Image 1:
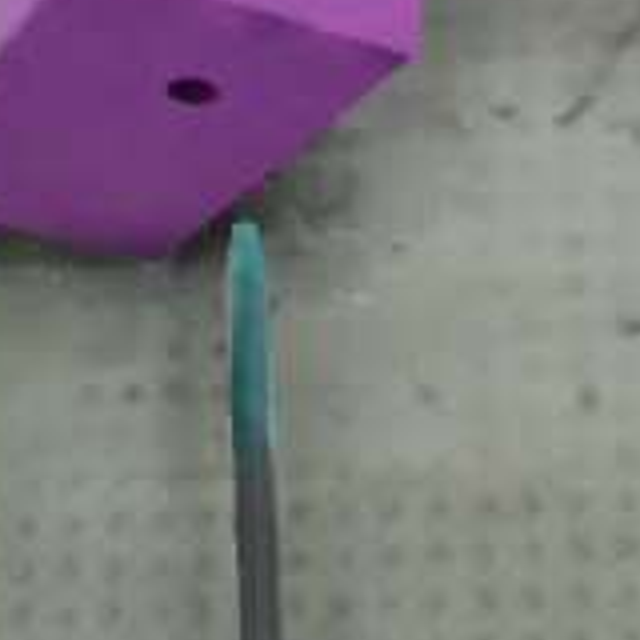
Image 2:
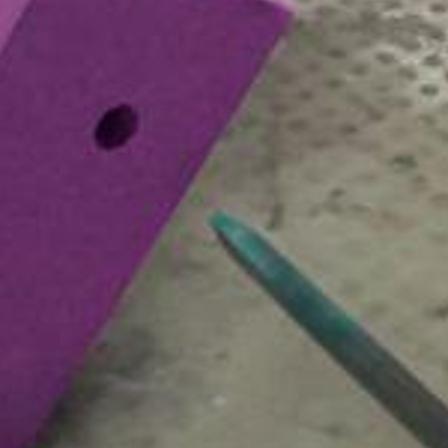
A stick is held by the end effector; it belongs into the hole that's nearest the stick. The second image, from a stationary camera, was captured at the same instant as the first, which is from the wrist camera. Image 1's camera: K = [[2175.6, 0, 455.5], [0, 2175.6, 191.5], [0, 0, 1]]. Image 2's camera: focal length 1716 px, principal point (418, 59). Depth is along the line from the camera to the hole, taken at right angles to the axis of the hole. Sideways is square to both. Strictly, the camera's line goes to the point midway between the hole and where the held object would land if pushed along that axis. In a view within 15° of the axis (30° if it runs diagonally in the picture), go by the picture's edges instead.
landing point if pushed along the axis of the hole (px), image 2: (155, 159)
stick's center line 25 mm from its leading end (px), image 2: (395, 388)
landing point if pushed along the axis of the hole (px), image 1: (252, 119)
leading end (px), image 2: (216, 218)
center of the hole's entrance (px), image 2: (116, 127)

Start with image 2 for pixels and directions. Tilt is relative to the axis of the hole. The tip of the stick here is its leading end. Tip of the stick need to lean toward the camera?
No

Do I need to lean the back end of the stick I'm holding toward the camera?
Yes.
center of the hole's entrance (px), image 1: (192, 91)
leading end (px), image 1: (244, 225)

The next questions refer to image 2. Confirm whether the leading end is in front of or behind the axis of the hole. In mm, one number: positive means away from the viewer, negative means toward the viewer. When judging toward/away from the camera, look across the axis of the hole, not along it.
7.2

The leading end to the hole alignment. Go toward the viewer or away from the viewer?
toward
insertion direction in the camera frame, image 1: [0.03, -0.91, 0.41]
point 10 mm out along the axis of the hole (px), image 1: (183, 193)
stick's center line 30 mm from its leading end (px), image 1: (257, 562)
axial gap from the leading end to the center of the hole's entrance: 10.6 mm

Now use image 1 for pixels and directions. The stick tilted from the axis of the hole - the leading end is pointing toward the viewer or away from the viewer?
toward

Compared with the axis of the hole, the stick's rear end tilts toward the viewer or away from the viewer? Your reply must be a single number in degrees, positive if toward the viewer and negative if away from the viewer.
-5.1
